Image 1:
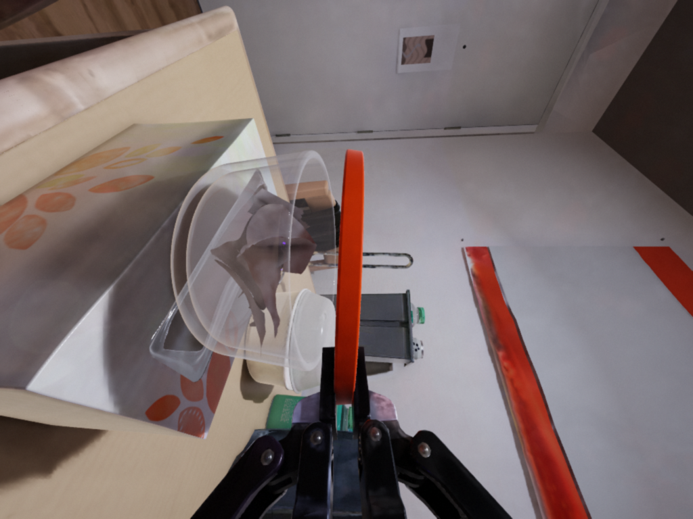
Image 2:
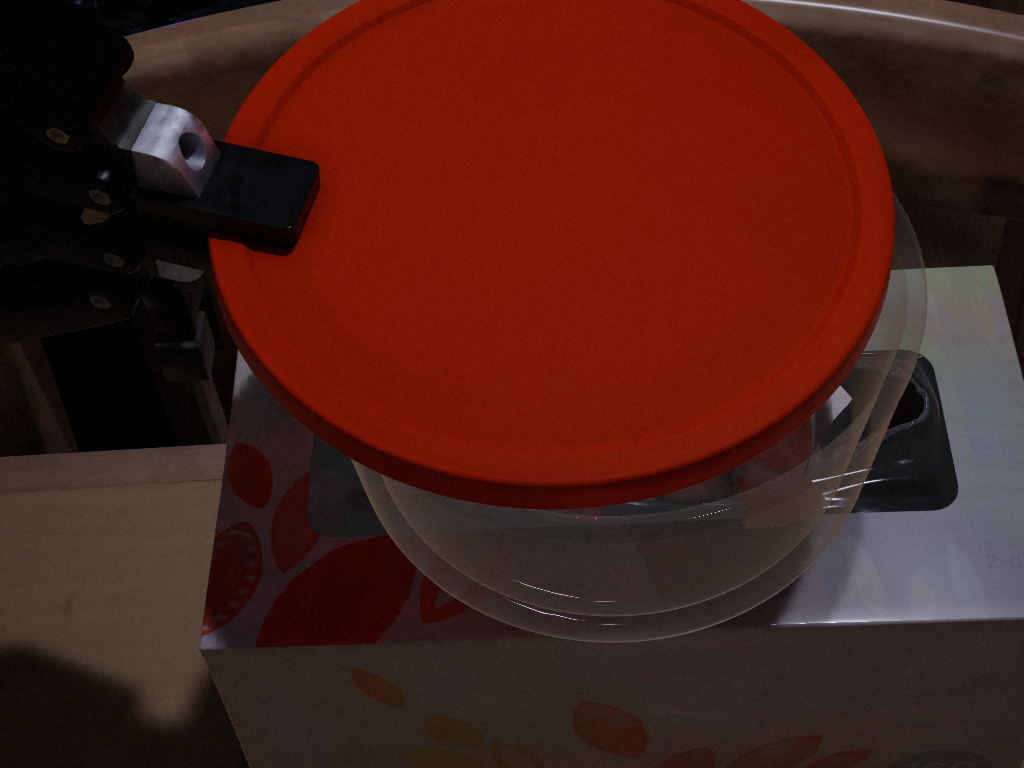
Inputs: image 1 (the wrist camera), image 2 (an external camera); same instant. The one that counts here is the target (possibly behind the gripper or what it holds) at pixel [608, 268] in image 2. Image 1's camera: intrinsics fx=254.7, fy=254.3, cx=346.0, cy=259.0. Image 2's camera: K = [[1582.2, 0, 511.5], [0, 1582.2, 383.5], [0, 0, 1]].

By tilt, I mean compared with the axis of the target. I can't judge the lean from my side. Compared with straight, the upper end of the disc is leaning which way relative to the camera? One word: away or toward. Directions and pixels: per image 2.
toward
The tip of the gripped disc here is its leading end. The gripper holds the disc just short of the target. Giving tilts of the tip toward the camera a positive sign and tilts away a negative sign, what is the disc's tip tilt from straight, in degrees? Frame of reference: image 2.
-5°
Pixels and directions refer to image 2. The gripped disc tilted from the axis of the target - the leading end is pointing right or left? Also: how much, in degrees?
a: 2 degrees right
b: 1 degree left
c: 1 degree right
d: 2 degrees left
d
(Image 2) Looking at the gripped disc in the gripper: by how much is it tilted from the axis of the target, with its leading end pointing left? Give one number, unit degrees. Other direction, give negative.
2
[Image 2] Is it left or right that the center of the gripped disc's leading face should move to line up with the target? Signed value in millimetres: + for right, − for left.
13.7
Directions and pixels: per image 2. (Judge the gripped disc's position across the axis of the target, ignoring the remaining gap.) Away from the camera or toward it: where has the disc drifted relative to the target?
Away from it
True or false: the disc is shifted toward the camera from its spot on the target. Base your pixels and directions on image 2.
False
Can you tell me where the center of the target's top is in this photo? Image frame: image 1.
[321, 260]
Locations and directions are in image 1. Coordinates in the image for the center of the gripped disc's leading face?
[342, 273]
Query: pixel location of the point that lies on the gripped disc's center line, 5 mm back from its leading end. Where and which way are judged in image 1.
[349, 273]
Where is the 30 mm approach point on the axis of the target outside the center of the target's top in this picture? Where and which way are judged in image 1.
[361, 261]
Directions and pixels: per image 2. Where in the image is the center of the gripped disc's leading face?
[549, 214]
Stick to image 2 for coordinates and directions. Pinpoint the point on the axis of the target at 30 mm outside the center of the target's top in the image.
[607, 179]
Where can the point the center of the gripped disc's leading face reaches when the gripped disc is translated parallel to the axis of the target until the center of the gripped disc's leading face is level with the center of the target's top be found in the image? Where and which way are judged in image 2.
[552, 263]
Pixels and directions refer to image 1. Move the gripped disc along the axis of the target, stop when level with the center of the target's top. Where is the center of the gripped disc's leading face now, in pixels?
[318, 272]
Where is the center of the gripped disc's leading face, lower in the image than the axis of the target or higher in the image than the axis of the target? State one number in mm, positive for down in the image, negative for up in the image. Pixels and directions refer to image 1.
8.9
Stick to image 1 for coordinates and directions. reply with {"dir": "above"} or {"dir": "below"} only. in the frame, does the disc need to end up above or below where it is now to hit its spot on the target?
{"dir": "above"}
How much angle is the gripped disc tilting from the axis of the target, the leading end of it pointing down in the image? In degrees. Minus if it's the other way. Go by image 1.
-1
